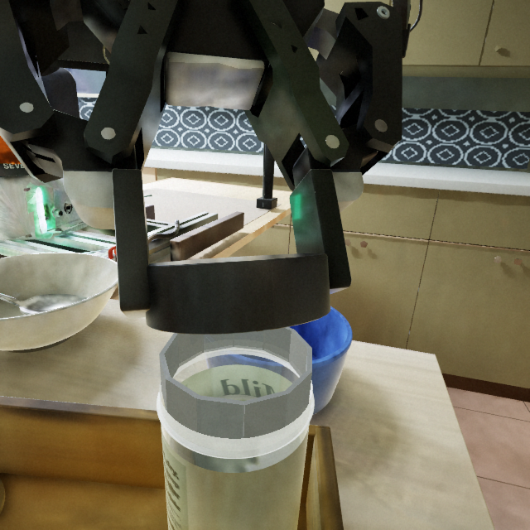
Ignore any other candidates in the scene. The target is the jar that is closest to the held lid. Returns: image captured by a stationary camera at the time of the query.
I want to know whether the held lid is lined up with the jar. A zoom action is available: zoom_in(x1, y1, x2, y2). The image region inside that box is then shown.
zoom_in(120, 200, 370, 450)
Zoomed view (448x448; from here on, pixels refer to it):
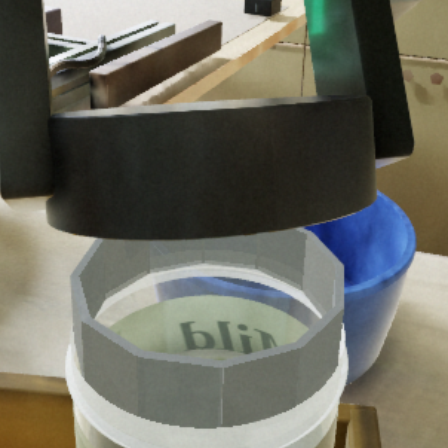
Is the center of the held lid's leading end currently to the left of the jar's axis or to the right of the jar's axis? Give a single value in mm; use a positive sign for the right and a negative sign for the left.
0
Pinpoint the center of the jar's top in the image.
(211, 270)
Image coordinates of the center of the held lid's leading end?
(214, 202)
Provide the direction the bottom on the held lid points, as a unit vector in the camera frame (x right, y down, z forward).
[0.06, 1.00, 0.05]
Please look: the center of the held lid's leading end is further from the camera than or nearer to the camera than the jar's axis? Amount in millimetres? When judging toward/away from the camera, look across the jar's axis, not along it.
0 mm
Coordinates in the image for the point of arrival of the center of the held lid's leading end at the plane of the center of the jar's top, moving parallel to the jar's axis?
(213, 269)
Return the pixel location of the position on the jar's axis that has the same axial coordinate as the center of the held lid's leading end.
(213, 202)
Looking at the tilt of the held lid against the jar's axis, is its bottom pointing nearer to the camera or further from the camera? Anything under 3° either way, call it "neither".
Nearer
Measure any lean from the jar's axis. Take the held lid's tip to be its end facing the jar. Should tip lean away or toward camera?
away
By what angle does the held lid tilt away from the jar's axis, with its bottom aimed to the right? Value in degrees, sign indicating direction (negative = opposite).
+5
